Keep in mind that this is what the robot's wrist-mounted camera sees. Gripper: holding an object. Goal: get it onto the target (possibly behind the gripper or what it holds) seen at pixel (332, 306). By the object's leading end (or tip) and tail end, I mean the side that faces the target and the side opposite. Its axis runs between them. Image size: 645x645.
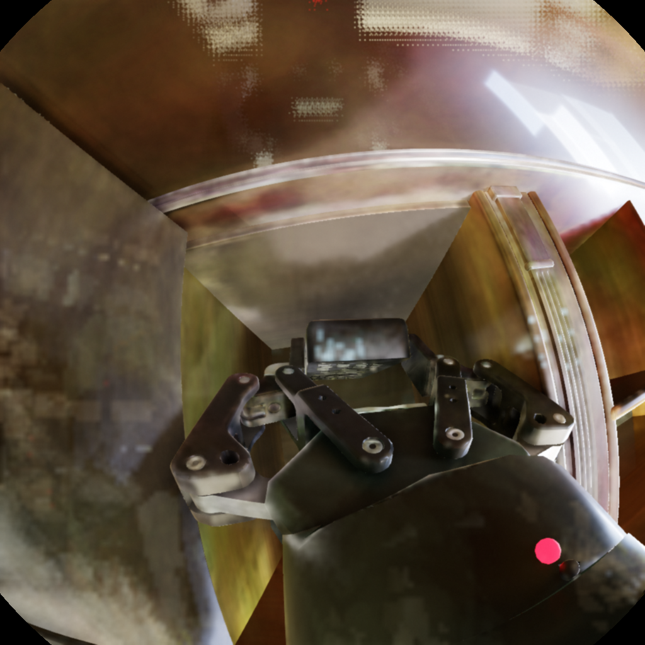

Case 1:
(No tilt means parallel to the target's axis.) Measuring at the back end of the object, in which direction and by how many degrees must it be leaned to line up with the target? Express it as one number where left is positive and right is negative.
-5.6°

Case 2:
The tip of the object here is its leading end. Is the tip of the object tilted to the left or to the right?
The tip is tilted to the right.

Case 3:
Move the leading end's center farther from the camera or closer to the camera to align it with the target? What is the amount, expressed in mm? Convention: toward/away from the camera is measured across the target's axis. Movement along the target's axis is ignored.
Unclear from this view: somewhere between 10.0 mm farther and 21.0 mm farther. I'd look again from closer, or from another side.

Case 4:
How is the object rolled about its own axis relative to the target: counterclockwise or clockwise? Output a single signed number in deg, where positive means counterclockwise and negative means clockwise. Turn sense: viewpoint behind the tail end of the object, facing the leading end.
-7.8

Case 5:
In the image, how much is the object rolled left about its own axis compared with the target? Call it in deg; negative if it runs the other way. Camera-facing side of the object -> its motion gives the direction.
-7.8

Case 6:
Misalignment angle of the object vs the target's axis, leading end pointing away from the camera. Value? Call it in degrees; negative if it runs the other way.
-2.6

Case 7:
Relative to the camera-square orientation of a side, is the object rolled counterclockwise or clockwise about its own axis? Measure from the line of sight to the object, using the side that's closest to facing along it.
clockwise

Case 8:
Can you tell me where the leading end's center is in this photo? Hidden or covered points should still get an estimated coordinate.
x=342, y=341

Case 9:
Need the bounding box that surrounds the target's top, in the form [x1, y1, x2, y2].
[169, 206, 472, 349]

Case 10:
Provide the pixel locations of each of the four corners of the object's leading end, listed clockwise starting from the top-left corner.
x=308, y=318, x=406, y=316, x=361, y=354, x=305, y=356

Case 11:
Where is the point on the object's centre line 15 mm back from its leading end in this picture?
x=344, y=361

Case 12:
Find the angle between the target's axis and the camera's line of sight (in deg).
68.9

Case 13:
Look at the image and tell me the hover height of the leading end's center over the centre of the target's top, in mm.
35.1

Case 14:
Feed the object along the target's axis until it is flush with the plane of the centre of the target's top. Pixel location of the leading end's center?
x=335, y=299

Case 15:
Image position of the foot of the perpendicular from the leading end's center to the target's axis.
x=338, y=346
